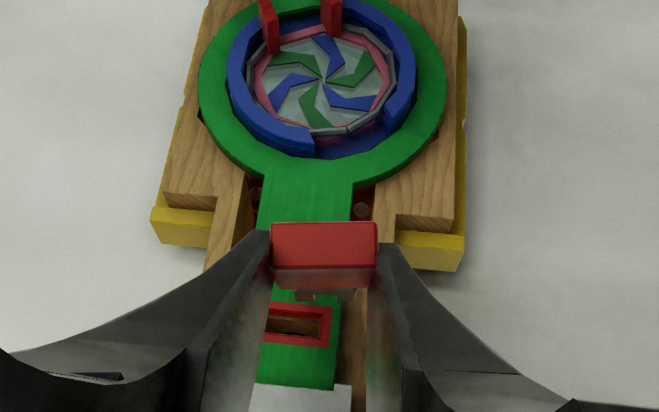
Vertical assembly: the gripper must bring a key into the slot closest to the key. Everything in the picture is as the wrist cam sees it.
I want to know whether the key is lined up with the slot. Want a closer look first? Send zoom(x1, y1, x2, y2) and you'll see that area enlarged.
zoom(220, 130, 430, 340)
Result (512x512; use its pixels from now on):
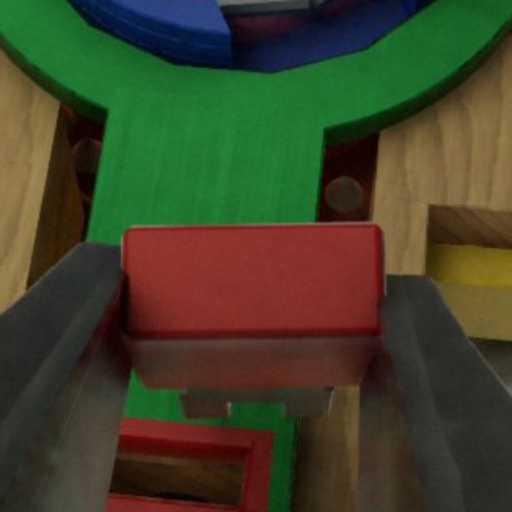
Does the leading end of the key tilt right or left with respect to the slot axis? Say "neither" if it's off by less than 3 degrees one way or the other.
neither
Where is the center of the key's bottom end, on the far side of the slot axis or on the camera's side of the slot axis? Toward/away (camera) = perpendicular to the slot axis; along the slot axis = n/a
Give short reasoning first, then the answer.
Leading end at [256, 402], slot at [168, 471]
Gap along the axis ≈ 6.1 mm
Pushed straight in, it lands at [256, 420]
Its miss has a component of 43.5 px away from the camera
Scale that way ≈ 8.36 px/mm
Offset = 43.5 / 8.36 = 5.2 mm
Answer: Far side
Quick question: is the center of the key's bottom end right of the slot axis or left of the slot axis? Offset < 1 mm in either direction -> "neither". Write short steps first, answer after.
Leading end at [256, 402], slot at [168, 471]
Gap along the axis ≈ 6.1 mm
Pushed straight in, it lands at [256, 420]
Its miss has a component of 91.3 px right
Scale that way ≈ 8.73 px/mm
Offset = 91.3 / 8.73 = 10.5 mm
Answer: Right
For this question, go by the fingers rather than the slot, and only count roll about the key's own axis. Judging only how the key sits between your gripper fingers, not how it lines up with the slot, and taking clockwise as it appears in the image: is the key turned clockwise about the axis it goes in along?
No
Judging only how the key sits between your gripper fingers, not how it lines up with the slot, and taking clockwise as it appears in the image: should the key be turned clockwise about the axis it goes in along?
Yes
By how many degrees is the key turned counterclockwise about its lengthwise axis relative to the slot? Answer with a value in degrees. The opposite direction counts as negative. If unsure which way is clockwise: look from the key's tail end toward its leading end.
7
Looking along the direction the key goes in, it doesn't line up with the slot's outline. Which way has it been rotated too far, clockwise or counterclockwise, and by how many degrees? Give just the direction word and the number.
counterclockwise 7
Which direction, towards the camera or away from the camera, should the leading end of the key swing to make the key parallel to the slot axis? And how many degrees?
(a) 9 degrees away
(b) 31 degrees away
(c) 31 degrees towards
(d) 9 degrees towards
d
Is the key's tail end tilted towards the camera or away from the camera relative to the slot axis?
Towards
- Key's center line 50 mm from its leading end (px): [253, 285]
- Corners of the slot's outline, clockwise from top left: [96, 436], [248, 451], [242, 506], [88, 491]
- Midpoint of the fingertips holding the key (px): [261, 244]
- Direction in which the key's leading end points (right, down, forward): [0.00, 0.32, 0.95]
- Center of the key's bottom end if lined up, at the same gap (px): [166, 454]
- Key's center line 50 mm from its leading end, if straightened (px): [256, 198]
